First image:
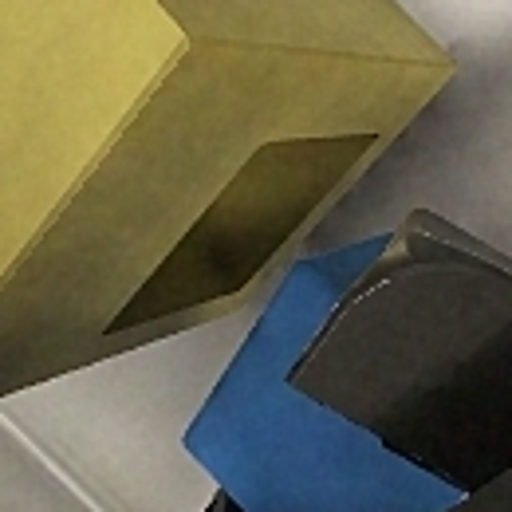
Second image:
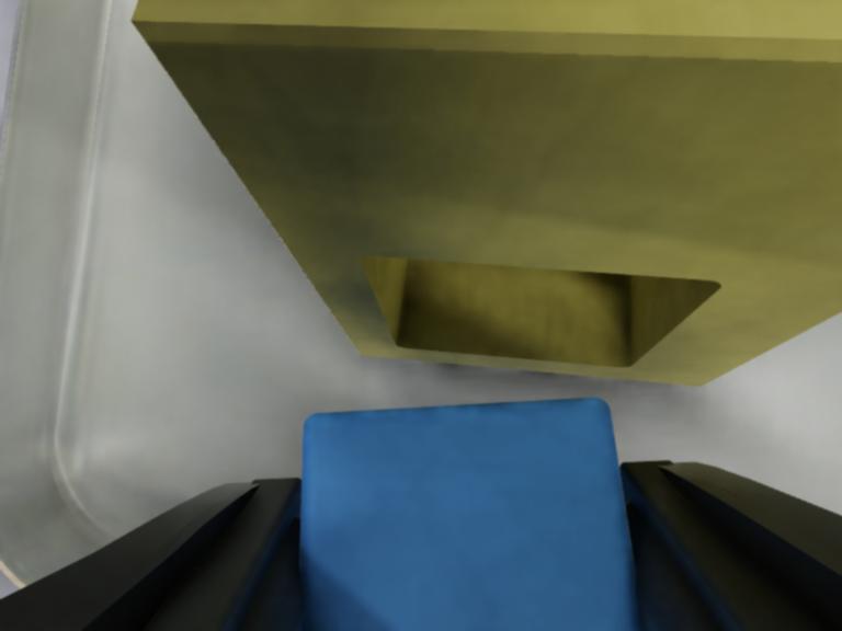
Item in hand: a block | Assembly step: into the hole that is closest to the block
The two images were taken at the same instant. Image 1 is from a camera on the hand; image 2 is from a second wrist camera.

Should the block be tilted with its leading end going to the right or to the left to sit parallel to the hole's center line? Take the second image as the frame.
right

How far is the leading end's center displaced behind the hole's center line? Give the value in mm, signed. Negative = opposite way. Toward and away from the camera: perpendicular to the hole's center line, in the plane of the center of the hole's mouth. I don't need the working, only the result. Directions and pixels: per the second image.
4.1

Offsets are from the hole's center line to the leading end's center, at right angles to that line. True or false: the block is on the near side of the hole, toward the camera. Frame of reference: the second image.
False
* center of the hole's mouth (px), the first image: (249, 228)
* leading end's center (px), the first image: (291, 328)
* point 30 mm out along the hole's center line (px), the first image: (370, 373)
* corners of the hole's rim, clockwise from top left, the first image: (263, 141), (382, 133), (239, 291), (97, 338)
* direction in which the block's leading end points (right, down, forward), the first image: [-0.72, -0.58, 0.37]
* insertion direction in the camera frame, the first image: [-0.64, -0.70, 0.32]
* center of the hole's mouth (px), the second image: (520, 323)
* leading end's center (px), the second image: (456, 424)
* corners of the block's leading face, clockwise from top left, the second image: (300, 411), (611, 393), (563, 433), (355, 444)
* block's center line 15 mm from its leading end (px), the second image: (463, 531)
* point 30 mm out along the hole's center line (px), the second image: (507, 536)
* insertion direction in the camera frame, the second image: [0.11, -0.94, 0.32]
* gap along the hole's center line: 15.4 mm
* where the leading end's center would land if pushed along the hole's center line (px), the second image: (465, 327)
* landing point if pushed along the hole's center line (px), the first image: (234, 258)
